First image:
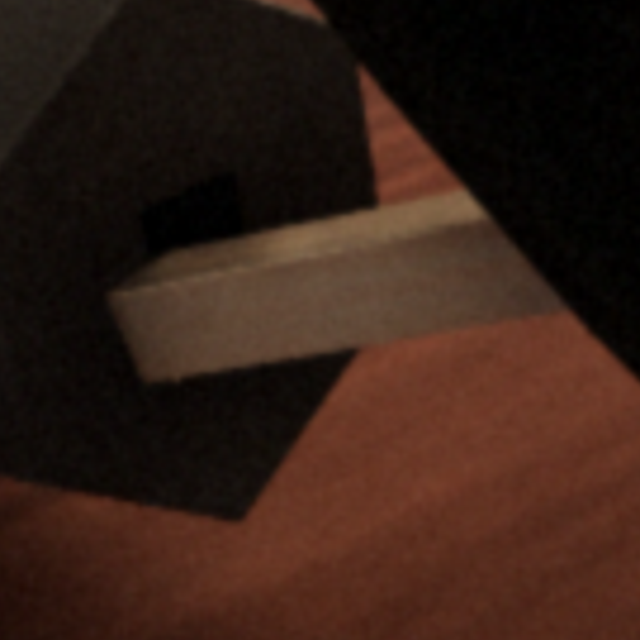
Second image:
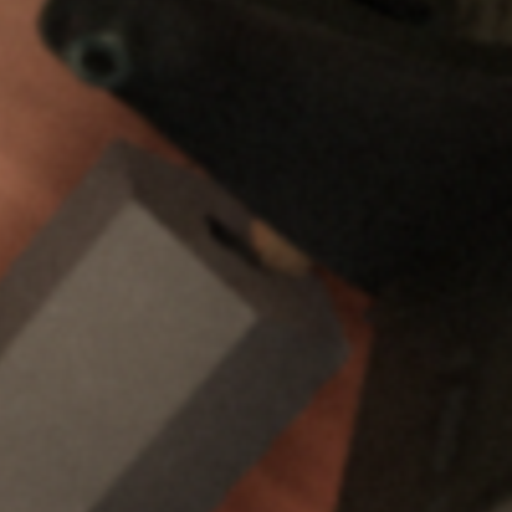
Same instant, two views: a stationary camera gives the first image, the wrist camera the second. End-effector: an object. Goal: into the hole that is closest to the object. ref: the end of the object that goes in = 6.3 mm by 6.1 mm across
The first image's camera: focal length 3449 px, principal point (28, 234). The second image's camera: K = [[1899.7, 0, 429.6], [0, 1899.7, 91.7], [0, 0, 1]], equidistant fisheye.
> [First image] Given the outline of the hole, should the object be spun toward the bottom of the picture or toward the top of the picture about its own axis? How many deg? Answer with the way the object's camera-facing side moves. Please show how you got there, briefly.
Across its leading end, its midline runs from (130, 274) to (171, 363)
Matched to the hole, that would run from (133, 272) to (168, 365)
So it's rolled about 5° toward the bottom of the picture
=> up, 5°
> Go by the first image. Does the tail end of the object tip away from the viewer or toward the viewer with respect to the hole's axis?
toward
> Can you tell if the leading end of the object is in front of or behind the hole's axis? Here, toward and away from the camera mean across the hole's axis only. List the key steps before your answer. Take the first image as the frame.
The first image: leading end at (150, 318), hole at (198, 249)
The second image: leading end at (274, 253), hole at (234, 243)
Let g be the gap along the axis, d the offset away from the first image's camera, and s the offset downward in the first image
s ≈ 4.6 mm
In the first image it looks -2.0 mm out along the axis: 0.69 g + 0.72 d - 0.01 s = -2.0
In the second image it looks 4.2 mm across the axis (right is positive): -0.99 d + 0.11 s = 4.2
Solving: g = 1.1 mm, d = -3.7 mm
=> in front
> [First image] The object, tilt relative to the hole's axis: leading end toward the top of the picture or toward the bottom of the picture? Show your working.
Leading end at (150, 318)
20 mm back along its center line: (389, 268)
If it were straight, that would be at (393, 373)
The difference has a component of 101.7 px toward the top of the picture
At about 18.33 px/mm, that's 101.7 / 18.33 = 5.5 mm
Its tail end leans asin(5.5 / 20) = 16° that way, so its leading end points toward the bottom of the picture
=> down
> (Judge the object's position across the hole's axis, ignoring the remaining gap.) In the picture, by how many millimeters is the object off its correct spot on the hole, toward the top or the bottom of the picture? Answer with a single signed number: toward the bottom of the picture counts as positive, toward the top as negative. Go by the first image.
+4.6 mm
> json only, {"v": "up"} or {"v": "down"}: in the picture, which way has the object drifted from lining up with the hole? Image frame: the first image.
{"v": "down"}
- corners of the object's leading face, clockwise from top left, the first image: (96, 296), (163, 252), (203, 340), (137, 386)
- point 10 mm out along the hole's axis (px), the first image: (314, 272)
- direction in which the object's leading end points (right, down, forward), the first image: [-0.63, 0.16, 0.76]
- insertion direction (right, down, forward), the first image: [-0.64, -0.13, 0.76]
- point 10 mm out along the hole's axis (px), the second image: (291, 176)
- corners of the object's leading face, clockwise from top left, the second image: (250, 224), (294, 247), (297, 281), (253, 258)
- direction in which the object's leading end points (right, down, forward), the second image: [-0.63, 0.67, 0.40]
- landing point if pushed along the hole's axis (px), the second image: (267, 260)
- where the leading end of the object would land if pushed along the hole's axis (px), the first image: (138, 316)
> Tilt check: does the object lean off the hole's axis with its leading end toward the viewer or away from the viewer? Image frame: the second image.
away
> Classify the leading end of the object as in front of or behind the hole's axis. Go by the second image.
behind
